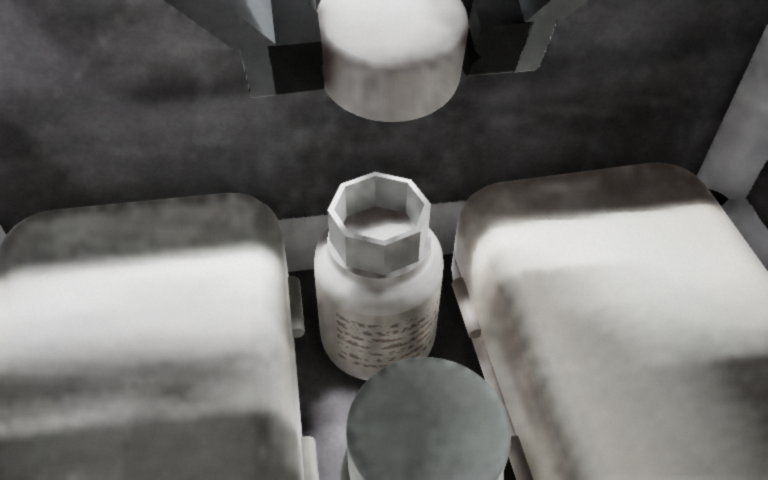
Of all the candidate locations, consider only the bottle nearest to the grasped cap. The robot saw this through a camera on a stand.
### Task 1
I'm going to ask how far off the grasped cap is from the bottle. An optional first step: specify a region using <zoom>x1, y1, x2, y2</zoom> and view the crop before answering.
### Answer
<zoom>150, 0, 500, 350</zoom>
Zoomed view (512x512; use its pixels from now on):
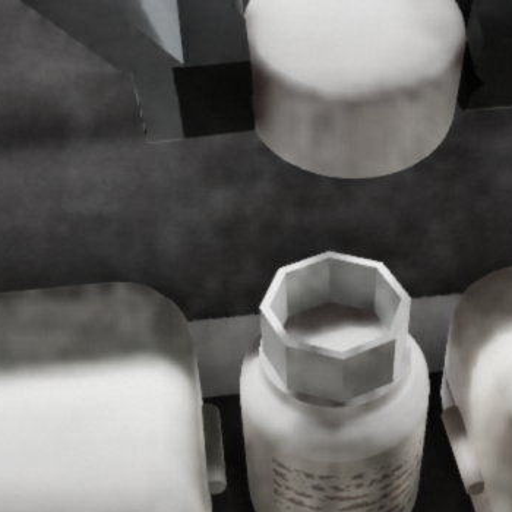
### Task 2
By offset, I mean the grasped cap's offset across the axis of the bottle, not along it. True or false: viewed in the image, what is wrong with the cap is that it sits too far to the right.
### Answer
True
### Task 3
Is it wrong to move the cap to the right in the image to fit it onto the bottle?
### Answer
Yes
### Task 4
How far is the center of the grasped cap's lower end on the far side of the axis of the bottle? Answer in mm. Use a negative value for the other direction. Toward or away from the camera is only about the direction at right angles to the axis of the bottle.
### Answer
8
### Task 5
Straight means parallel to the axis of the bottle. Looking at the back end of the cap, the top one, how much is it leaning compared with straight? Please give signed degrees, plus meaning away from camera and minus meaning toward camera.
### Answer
-9°
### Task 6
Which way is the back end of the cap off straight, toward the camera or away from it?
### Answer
Toward the camera, by 9°.
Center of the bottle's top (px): [335, 302]
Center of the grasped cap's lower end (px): [350, 101]
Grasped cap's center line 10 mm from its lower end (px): [353, 46]
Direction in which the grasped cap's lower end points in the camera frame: [-0.03, 0.54, 0.84]
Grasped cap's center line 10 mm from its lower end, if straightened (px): [351, 38]
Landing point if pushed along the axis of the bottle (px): [346, 270]
